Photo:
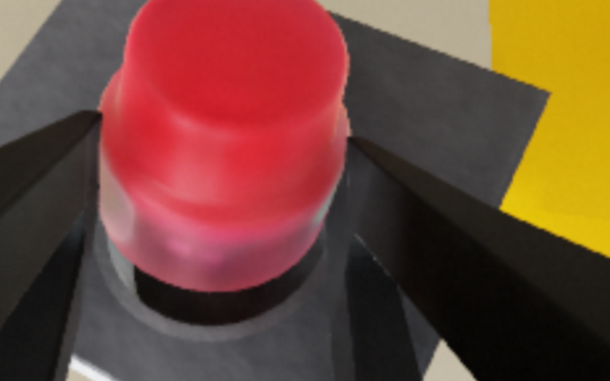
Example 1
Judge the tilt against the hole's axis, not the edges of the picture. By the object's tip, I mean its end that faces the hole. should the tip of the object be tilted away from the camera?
yes

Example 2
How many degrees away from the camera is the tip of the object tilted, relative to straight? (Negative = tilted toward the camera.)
-8°

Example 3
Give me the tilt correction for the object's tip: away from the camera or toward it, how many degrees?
Away from the camera, 8°

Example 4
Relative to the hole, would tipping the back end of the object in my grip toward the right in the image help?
No

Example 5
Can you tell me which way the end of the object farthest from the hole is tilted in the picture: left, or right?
Right
